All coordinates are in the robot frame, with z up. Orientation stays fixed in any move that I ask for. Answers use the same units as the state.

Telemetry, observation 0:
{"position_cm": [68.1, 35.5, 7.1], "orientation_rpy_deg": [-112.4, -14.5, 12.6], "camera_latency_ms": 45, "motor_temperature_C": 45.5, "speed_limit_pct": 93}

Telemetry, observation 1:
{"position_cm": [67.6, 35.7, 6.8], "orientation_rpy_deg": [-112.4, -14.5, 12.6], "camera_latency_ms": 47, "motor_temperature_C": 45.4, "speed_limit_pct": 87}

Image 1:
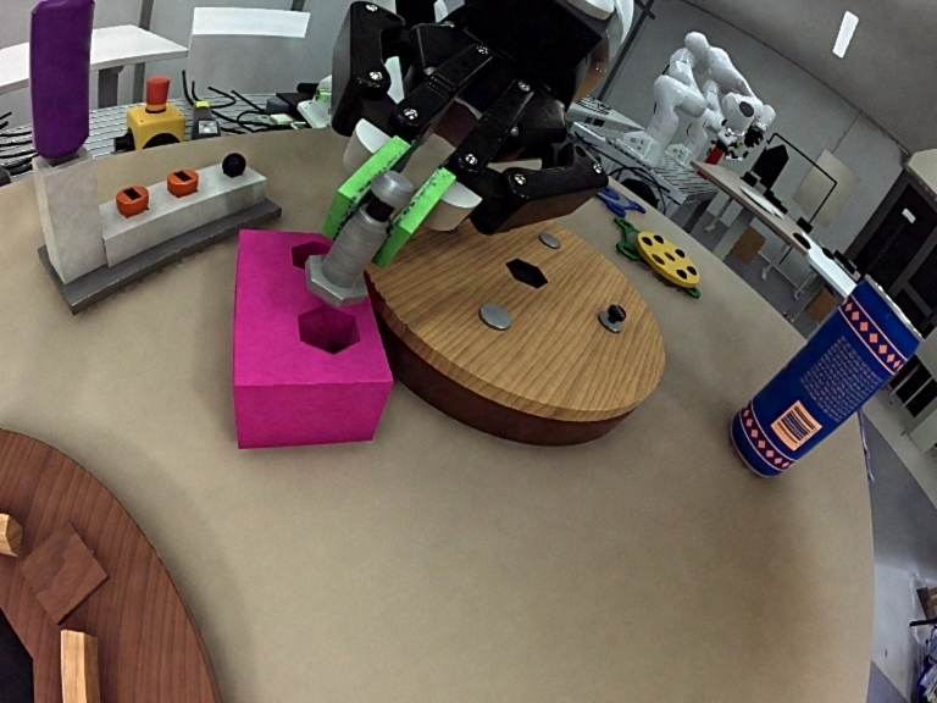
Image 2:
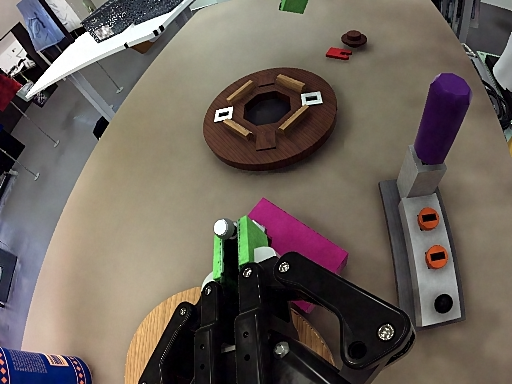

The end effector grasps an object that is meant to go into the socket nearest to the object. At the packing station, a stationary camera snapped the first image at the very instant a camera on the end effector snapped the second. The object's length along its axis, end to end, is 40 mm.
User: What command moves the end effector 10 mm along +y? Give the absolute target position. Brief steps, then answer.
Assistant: Now at [67.6, 35.7, 6.8]
Move by [0.0, 1.0, 0.0]
x: 67.6 + 0.0 = 67.6
y: 35.7 + 1.0 = 36.7
z: 6.8 + 0.0 = 6.8
Answer: [67.6, 36.7, 6.8]
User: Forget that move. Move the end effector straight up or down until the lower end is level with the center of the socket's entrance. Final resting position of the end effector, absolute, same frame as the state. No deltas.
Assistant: [67.6, 35.7, 5.2]
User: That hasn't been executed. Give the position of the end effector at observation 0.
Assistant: [68.1, 35.5, 7.1]
